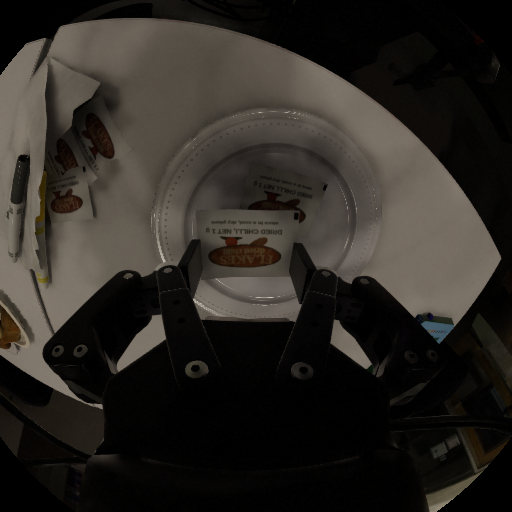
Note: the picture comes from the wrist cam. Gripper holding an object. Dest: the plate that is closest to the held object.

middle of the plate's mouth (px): (276, 239)
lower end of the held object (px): (247, 245)
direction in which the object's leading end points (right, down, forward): [-0.04, -0.46, 0.89]
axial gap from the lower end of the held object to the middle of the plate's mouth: 22.1 mm
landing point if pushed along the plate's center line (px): (245, 231)
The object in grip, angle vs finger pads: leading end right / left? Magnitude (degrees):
Hard to tell from this view: somewhere between 20° left and 18° right. A closer look or another angle would help.
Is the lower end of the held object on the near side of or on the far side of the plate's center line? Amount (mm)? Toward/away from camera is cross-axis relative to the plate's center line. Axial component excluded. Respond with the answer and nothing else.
near side, 13.5 mm
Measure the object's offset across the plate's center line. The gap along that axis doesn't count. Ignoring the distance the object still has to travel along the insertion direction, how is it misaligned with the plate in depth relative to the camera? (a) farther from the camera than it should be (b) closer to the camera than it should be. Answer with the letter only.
b
